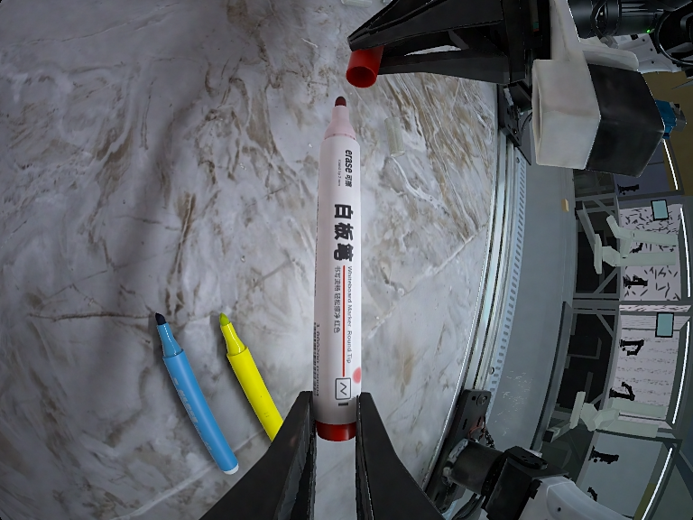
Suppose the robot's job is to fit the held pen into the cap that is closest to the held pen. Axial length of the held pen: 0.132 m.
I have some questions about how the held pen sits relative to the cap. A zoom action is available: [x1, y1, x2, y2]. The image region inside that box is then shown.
[270, 0, 440, 170]
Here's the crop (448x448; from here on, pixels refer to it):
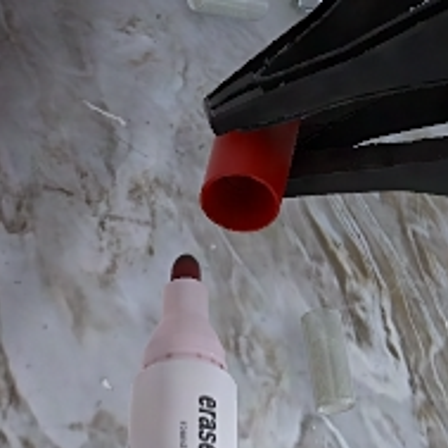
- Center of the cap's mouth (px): (239, 203)
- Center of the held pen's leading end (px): (186, 255)
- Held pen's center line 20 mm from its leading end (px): (184, 352)
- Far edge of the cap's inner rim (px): (232, 227)
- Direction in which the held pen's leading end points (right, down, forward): [0.01, -0.98, 0.18]
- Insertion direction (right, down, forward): [0.16, -0.95, 0.28]
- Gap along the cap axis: 0.026 m
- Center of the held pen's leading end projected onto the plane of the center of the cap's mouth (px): (211, 167)
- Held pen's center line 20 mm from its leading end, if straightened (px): (162, 342)

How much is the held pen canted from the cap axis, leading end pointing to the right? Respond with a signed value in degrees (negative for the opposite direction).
-10

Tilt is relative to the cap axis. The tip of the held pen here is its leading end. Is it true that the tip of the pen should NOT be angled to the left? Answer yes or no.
yes

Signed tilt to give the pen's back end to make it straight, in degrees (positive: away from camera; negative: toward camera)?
-4°

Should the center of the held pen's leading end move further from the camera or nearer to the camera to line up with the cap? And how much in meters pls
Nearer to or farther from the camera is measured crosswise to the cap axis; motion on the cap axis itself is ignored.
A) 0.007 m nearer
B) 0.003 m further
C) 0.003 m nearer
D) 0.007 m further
D

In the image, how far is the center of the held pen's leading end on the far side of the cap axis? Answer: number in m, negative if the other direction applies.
-0.007
